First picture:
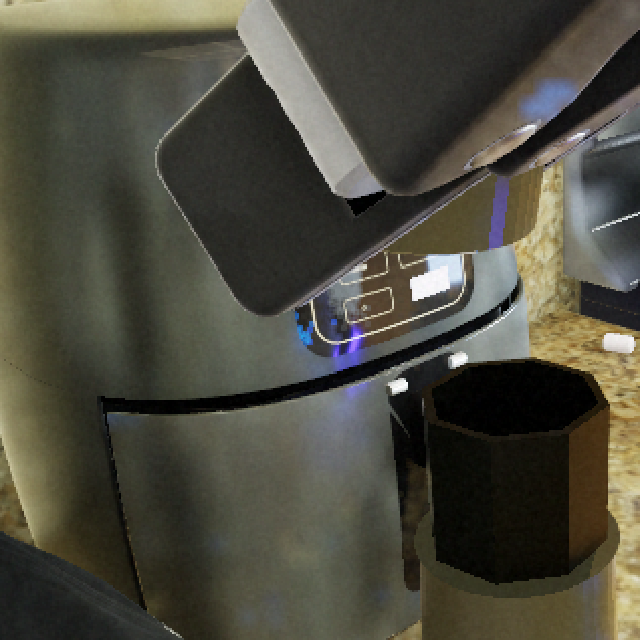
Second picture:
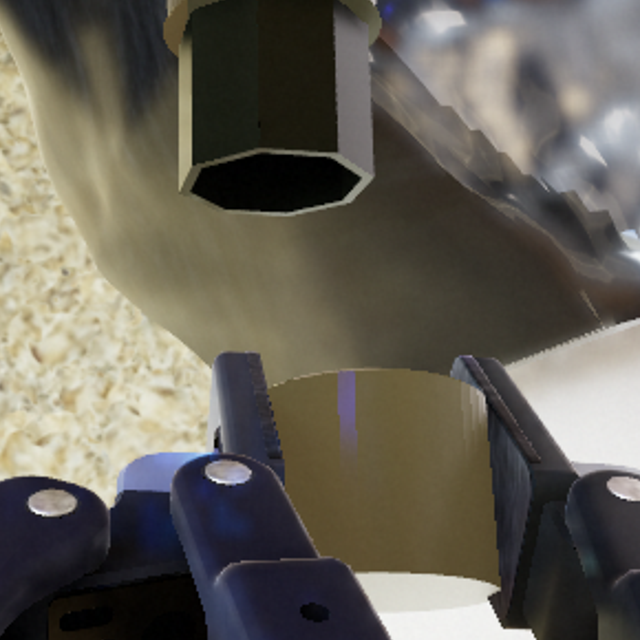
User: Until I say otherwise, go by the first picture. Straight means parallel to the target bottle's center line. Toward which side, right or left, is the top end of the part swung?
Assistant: right

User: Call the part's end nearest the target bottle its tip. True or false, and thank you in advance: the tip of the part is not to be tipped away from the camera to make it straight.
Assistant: True

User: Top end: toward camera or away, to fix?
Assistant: away

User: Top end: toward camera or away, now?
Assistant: toward

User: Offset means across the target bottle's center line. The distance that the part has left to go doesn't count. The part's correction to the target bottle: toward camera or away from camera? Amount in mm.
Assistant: Away from camera, 7.0 mm.

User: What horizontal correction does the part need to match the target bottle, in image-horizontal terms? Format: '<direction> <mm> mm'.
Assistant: right 12.9 mm

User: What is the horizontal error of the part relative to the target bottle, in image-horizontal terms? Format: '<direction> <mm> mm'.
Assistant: left 12.9 mm
